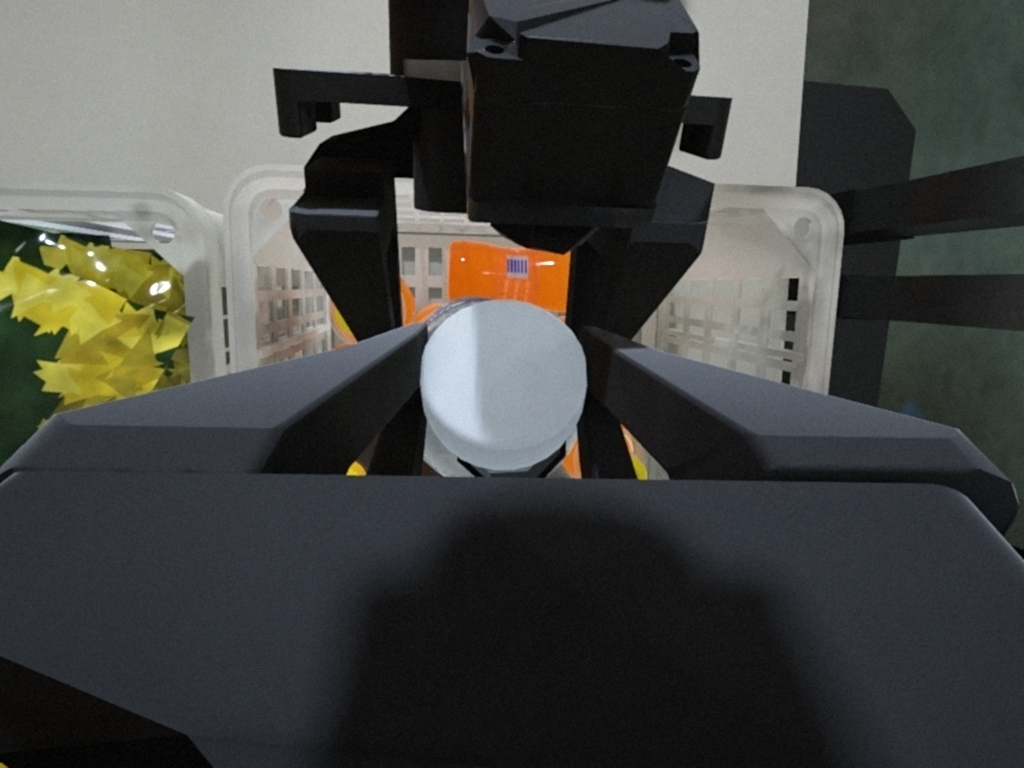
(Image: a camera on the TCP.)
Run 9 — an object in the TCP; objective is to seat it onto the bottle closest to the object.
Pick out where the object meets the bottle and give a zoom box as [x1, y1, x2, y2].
[270, 230, 650, 610]
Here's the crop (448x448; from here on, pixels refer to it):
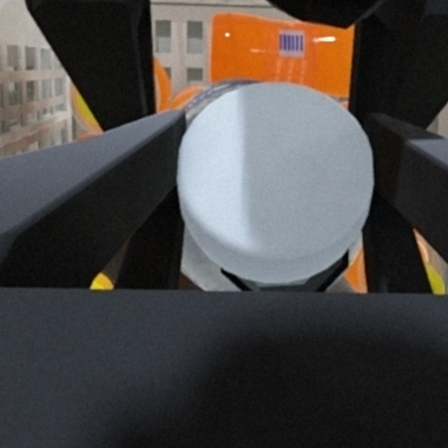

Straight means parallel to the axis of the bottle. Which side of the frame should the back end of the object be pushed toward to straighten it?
Right

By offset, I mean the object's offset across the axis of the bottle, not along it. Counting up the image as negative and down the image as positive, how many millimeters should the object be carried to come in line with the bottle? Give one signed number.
+10.5 mm

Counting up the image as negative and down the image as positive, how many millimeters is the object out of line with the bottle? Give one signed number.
-10.5 mm

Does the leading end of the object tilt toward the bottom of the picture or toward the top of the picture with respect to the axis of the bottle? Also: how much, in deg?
34° down

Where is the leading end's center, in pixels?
[274, 195]

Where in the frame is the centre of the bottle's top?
[284, 243]

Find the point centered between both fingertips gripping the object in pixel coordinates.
[274, 147]

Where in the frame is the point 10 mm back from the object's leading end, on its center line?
[275, 168]

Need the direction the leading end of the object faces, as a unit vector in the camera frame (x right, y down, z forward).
[-0.04, 0.43, 0.90]

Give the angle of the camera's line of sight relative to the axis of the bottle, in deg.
15

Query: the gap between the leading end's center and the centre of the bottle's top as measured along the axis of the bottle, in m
0.0101

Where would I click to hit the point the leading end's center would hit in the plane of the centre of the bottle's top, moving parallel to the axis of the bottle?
[268, 185]

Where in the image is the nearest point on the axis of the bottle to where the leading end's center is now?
[292, 257]

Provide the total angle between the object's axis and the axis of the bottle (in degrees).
35
